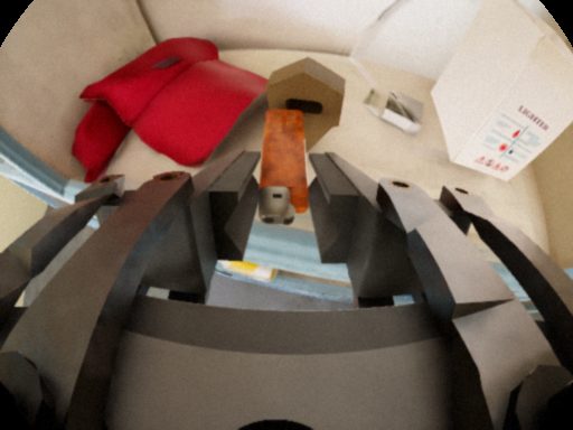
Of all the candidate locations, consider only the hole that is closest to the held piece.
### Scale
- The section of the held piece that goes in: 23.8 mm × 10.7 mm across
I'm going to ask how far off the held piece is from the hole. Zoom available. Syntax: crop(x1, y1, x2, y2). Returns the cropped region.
crop(150, 80, 350, 280)
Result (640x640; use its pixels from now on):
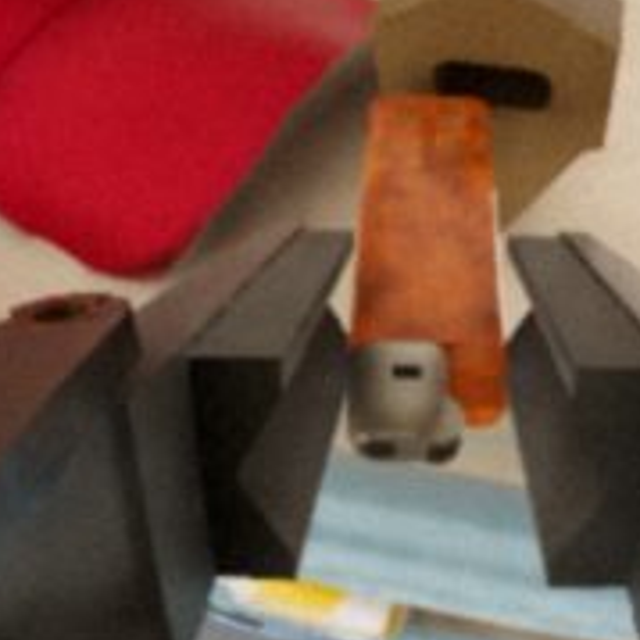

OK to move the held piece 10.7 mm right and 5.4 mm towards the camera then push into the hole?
No. Swing the held piece's rear end 11 deg left and 11 deg away from the camera, pivoting on its leading end. Twist it 5 deg counterclockwise, as seen from its rear end. Then make that move, and slide it straight in.

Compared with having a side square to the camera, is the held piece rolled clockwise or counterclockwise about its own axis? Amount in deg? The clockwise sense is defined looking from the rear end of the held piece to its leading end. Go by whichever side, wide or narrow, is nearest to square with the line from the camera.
Clockwise, 2 deg
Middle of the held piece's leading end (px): [429, 114]
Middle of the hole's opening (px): [492, 86]
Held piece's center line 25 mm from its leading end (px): [428, 194]
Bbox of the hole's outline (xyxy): [433, 61, 552, 110]
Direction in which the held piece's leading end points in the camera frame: [0.00, -0.88, 0.48]
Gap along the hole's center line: 7.8 mm
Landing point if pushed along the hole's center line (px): [437, 89]
